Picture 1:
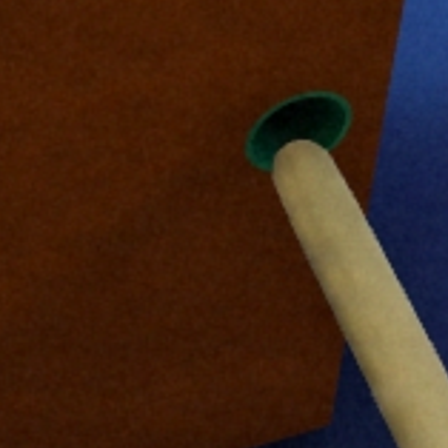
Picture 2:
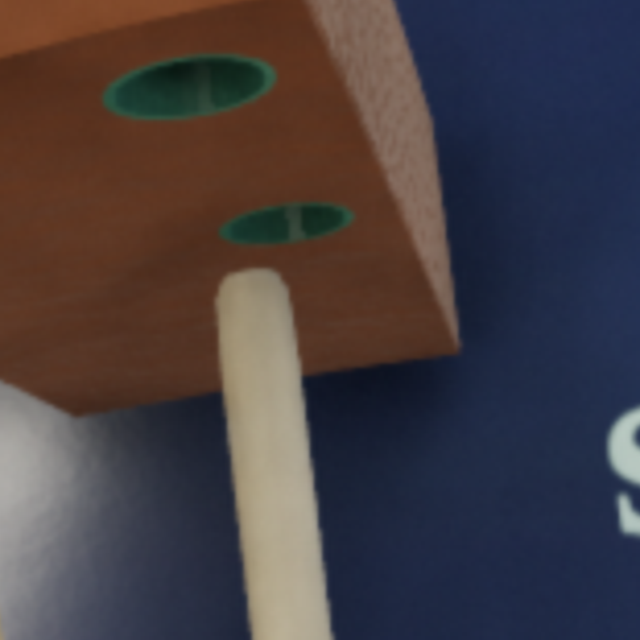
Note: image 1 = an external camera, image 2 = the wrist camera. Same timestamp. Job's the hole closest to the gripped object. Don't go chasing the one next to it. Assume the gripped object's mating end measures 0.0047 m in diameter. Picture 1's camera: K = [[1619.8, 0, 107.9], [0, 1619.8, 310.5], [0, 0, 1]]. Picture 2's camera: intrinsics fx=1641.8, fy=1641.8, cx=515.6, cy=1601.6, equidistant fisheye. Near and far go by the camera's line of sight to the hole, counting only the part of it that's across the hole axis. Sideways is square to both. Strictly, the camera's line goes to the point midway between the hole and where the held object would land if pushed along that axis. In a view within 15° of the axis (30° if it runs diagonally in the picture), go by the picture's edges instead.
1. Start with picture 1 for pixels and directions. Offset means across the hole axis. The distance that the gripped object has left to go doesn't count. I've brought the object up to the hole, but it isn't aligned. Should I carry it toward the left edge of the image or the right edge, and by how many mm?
The right edge, 1.0 mm
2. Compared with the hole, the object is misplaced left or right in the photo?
Left
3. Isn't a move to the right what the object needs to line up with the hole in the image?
Yes
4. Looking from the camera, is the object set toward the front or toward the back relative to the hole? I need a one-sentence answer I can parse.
It is set toward the front.
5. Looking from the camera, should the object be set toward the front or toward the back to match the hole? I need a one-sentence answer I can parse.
It should be set toward the back.
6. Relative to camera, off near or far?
Near
